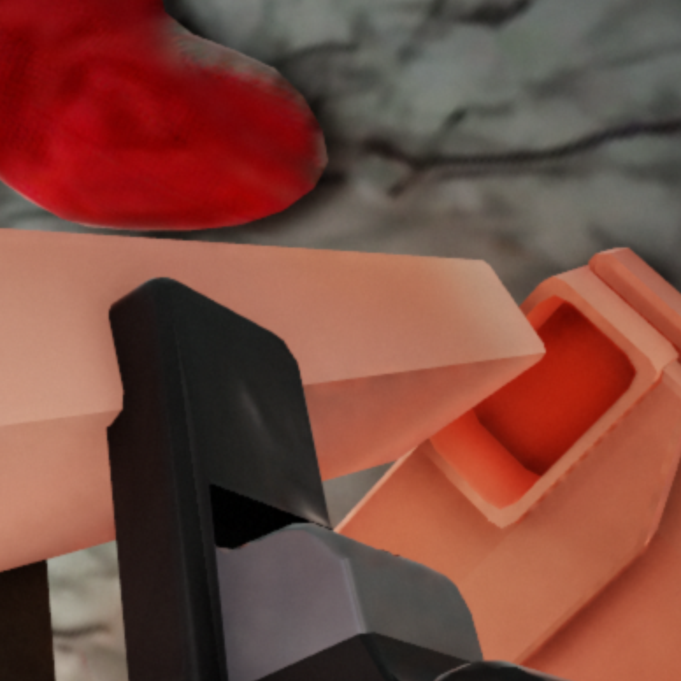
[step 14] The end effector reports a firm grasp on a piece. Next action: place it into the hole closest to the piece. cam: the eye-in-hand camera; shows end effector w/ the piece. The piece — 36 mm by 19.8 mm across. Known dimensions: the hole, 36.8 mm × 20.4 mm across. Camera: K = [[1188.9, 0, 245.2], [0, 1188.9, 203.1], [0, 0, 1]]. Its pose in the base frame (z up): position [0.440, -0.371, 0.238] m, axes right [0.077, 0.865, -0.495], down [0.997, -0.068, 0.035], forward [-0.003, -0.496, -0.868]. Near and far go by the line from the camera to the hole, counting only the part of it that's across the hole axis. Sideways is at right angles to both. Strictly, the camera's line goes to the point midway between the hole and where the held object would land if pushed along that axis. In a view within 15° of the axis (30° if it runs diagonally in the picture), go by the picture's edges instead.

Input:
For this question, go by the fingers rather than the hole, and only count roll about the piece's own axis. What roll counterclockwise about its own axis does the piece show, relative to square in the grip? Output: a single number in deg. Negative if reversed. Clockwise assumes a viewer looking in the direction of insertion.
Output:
6

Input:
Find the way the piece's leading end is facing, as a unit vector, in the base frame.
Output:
[0.10, 0.03, -0.99]

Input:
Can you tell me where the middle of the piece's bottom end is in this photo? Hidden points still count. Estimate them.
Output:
(435, 362)

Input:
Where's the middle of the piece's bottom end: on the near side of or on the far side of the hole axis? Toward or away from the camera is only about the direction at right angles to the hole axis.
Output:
far side

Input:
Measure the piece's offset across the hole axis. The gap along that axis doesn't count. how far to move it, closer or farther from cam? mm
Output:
closer, 9.8 mm

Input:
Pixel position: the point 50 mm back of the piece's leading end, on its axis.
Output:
(293, 380)

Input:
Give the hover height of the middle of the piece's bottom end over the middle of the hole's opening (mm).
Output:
3.6 mm

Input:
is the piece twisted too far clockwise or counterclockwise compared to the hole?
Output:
clockwise

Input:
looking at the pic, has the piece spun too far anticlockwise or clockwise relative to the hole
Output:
clockwise

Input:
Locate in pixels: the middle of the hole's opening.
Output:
(527, 404)

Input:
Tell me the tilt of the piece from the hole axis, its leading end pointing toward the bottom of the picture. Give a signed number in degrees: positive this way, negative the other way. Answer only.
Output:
6

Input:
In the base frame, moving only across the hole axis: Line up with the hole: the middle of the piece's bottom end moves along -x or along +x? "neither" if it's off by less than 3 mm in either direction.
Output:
+x

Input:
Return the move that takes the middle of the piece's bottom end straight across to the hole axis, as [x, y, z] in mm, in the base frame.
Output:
[7.6, 14.6, 0.0]

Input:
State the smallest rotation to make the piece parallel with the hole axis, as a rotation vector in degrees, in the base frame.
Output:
[-2, 6, 0]

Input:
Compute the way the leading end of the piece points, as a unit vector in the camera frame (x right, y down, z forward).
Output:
[0.53, 0.06, 0.85]

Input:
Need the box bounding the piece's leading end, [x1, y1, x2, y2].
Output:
[330, 256, 550, 466]

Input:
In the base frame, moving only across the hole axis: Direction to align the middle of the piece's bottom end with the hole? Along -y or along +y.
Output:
+y

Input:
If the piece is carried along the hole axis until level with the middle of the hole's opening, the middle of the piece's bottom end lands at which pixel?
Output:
(442, 359)
